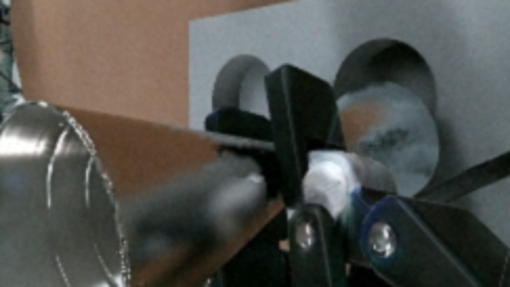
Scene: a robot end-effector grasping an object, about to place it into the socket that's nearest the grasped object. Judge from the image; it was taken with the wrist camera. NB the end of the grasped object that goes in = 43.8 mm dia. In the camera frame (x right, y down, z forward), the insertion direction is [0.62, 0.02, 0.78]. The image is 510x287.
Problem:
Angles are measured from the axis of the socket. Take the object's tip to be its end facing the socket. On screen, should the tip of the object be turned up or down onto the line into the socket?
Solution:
down
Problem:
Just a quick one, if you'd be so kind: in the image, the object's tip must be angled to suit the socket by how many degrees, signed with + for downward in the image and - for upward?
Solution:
+5°
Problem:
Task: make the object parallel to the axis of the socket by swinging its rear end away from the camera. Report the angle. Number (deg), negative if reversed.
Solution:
1
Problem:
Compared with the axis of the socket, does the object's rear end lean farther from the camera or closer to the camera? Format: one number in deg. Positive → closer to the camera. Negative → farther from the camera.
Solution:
1
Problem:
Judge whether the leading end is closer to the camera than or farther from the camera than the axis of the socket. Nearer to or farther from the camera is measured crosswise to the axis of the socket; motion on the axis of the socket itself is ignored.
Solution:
Closer
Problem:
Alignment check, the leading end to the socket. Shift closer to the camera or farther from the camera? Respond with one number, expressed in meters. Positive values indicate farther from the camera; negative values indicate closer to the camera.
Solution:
0.0049
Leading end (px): x=380, y=141
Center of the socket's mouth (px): x=380, y=97
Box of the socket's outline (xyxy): [332, 38, 436, 156]
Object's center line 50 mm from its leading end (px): x=295, y=167
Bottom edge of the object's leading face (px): x=386, y=201
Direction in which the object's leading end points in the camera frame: [0.60, -0.05, 0.80]
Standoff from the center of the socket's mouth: 0.0110 m
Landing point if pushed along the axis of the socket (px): x=394, y=139
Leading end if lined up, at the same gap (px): x=365, y=97
